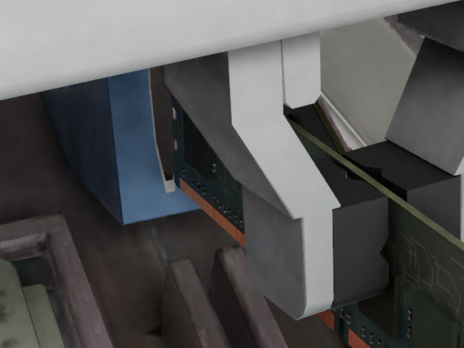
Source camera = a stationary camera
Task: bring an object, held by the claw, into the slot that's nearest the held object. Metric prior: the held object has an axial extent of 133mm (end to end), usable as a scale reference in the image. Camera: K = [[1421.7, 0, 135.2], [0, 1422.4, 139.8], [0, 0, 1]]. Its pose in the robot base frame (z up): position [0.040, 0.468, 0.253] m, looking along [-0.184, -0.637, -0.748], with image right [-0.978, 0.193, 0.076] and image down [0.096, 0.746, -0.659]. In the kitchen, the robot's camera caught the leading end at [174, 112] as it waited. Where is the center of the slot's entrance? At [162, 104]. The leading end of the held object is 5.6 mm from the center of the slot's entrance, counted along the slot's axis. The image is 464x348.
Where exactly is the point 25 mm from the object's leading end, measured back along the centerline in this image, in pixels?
[236, 162]
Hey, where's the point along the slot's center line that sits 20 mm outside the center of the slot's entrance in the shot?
[197, 130]
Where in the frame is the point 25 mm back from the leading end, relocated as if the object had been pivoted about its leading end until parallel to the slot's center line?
[221, 147]
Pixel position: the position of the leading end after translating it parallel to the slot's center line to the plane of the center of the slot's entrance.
[165, 105]
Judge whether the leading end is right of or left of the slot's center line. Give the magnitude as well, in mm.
Right, 0.5 mm
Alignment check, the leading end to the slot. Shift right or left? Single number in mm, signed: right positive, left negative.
-0.5
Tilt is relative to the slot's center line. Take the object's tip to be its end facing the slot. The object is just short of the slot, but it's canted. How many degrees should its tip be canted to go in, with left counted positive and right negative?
-7°
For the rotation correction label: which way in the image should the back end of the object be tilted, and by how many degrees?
Left, 7°
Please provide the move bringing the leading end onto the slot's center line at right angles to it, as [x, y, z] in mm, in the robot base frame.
[0.5, -0.1, 0.2]
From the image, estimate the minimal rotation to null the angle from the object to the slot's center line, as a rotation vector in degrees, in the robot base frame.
[8, 4, -5]
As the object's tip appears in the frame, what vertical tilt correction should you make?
Tip tilted down
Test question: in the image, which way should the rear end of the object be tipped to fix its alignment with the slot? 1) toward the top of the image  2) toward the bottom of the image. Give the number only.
1
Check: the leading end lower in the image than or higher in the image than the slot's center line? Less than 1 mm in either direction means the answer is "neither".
neither
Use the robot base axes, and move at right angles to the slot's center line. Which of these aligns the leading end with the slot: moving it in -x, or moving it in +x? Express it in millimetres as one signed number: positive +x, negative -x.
+0.5
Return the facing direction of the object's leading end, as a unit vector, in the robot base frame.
[0.22, -0.89, -0.40]
